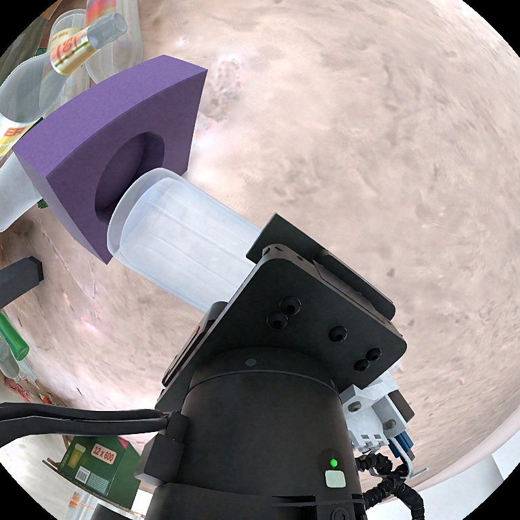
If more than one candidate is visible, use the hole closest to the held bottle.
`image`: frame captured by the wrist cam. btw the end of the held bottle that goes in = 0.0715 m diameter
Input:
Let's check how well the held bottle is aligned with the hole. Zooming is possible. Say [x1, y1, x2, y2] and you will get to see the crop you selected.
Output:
[60, 70, 300, 310]
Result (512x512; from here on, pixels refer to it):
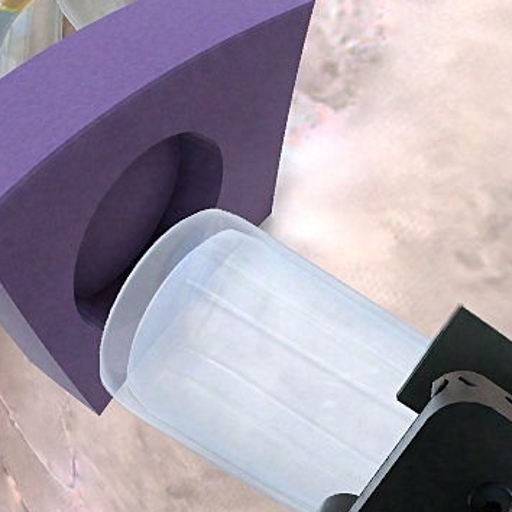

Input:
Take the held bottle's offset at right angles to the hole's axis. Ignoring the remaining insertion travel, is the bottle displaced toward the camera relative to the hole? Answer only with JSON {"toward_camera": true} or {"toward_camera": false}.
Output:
{"toward_camera": false}

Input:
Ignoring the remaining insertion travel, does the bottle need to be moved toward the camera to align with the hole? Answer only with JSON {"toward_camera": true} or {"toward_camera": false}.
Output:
{"toward_camera": true}

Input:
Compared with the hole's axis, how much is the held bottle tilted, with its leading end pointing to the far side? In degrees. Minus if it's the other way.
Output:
-4.2

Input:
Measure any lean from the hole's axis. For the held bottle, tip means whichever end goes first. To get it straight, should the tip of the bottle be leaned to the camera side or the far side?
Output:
Lean it 4.2° to the far side.

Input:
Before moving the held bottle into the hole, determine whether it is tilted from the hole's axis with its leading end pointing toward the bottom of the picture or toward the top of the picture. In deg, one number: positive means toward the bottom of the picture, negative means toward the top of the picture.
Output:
-0.7

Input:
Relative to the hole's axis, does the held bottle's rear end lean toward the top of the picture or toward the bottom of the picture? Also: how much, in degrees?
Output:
0.7 degrees down

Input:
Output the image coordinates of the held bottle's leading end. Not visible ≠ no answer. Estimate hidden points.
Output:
(161, 298)

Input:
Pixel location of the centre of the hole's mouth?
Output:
(154, 234)

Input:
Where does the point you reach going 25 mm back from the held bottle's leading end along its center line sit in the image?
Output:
(221, 337)

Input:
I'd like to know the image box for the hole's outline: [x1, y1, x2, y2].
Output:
[73, 132, 223, 331]

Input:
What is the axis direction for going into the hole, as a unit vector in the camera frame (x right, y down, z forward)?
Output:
[-0.84, -0.52, -0.14]

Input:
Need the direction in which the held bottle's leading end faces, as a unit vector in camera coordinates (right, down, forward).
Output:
[-0.82, -0.53, -0.21]

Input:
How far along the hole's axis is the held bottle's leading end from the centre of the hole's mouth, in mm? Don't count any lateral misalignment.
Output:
14 mm

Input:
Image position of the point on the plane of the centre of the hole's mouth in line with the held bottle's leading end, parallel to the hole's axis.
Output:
(132, 278)

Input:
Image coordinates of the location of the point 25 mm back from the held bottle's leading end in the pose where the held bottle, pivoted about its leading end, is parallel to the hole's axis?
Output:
(220, 335)

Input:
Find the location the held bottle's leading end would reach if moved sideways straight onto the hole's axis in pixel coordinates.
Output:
(184, 253)
